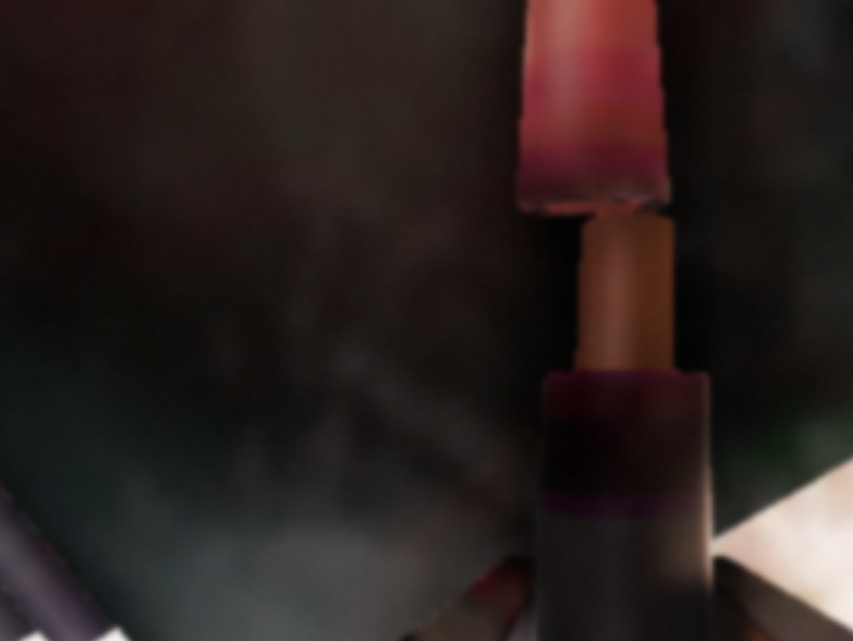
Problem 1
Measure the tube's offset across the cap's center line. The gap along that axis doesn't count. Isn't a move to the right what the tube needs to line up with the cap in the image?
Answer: No
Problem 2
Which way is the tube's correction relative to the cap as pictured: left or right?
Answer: Left
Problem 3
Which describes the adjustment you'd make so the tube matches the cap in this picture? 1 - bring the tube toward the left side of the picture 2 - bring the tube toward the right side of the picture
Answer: 1
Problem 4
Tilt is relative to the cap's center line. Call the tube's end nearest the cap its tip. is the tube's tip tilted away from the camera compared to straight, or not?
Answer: yes
